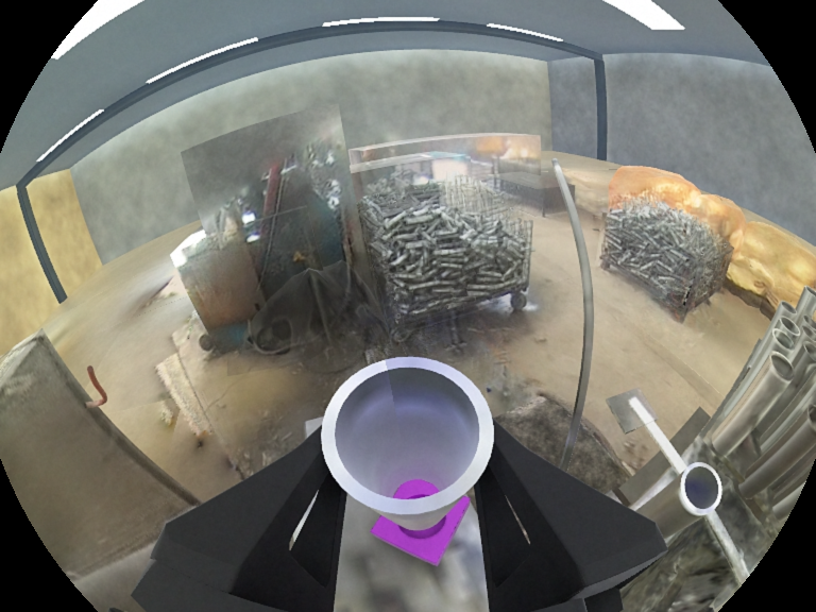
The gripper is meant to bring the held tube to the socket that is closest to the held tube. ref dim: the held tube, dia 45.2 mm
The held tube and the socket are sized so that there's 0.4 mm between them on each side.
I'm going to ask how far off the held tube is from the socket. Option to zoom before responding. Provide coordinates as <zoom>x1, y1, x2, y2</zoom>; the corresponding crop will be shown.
<zoom>280, 270, 580, 570</zoom>
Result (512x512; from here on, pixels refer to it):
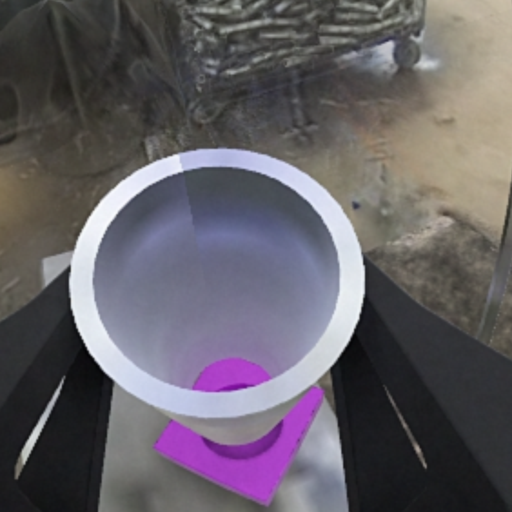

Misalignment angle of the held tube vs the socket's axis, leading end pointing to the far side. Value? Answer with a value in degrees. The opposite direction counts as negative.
12.8

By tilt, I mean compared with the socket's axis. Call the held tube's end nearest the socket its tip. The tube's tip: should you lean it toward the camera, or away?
toward

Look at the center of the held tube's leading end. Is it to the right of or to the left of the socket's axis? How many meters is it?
right, 0.001 m

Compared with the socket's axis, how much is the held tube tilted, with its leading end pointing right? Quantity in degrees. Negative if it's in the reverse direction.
-1.1

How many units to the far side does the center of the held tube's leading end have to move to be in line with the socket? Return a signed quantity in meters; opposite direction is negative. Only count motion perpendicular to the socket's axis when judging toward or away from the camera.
0.006

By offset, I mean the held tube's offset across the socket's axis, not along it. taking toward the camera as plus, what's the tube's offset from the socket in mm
+6 mm
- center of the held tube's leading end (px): (233, 397)
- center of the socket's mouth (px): (240, 420)
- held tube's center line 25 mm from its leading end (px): (232, 390)
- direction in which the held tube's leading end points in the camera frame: [0.04, 0.70, 0.72]
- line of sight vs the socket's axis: 16.8 deg

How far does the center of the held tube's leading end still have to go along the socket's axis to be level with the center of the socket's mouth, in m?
Can't tell exactly at this size: roughly 0.052 to 0.083 m. A closer look would help.
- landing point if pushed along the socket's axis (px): (244, 429)
